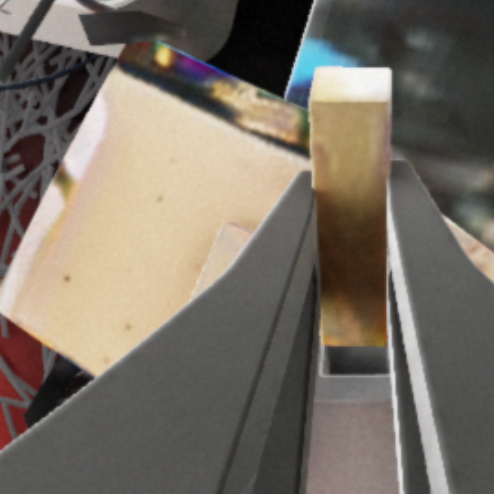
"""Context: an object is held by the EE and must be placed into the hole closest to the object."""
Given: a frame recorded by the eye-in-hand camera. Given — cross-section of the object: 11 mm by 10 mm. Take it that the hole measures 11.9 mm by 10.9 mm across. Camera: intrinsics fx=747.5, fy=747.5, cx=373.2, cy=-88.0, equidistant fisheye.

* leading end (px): (355, 326)
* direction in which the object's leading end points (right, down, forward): [0.00, 0.97, 0.24]
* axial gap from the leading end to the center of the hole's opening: 7.9 mm
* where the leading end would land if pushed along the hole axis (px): (356, 362)
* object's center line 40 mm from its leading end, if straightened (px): (350, 109)
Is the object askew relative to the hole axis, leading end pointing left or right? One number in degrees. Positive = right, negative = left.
-0.2
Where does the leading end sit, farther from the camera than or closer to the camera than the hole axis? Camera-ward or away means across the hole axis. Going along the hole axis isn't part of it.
closer
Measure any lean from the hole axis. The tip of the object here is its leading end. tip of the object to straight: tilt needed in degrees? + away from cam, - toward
-11.7°
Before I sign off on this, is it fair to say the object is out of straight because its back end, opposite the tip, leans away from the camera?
No
